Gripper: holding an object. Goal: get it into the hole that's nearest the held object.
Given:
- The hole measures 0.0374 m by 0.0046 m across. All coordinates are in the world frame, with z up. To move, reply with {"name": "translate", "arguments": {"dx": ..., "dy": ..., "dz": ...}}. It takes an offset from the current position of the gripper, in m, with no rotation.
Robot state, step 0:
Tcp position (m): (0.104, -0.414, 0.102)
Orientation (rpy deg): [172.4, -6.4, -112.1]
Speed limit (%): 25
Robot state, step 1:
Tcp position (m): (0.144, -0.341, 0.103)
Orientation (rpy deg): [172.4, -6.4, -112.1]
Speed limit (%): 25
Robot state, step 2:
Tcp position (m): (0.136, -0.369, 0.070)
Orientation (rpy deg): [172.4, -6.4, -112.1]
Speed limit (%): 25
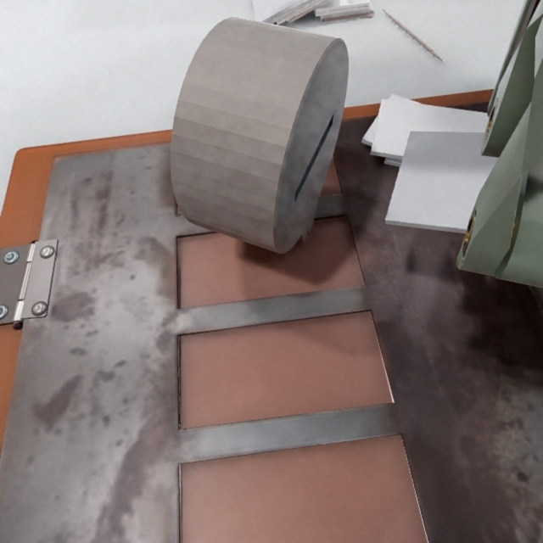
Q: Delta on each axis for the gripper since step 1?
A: (-0.008, -0.028, -0.033)
